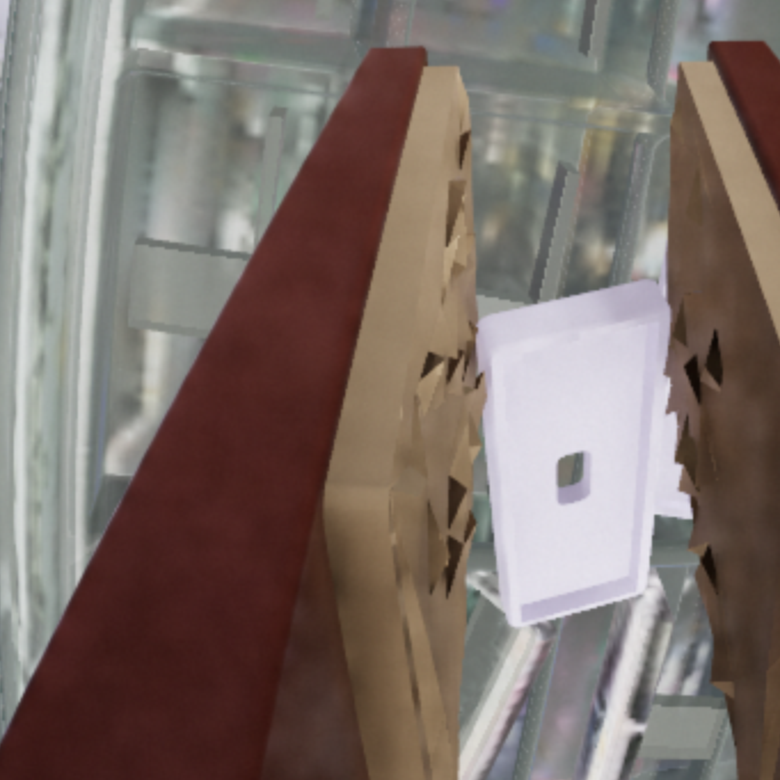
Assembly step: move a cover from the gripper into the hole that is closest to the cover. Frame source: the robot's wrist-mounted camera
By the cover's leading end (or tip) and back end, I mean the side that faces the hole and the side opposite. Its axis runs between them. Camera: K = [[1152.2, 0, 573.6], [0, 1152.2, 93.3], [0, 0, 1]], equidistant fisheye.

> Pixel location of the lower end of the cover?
(567, 461)

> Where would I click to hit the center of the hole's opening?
(485, 349)

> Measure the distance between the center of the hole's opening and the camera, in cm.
10.1 cm

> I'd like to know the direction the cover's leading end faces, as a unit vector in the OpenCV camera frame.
[-0.31, -0.56, 0.77]

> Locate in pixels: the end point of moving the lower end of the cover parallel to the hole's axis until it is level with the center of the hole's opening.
(500, 364)

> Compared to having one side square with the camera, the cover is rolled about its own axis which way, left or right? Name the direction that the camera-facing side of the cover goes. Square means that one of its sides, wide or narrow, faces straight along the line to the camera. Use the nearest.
Right

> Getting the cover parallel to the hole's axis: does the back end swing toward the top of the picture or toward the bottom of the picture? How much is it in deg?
25 degrees up

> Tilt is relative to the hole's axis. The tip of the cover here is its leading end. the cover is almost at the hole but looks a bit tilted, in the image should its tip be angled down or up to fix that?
its tip should be angled down.

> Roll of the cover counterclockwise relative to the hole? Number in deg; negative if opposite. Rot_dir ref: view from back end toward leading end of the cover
+18

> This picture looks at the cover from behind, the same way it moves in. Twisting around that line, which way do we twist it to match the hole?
Clockwise.

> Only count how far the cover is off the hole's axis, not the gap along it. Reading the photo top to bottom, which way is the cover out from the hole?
Toward the bottom

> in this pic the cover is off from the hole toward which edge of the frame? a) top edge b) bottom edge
b

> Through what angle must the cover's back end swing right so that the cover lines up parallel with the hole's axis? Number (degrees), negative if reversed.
-1

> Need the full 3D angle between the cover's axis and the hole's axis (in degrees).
25
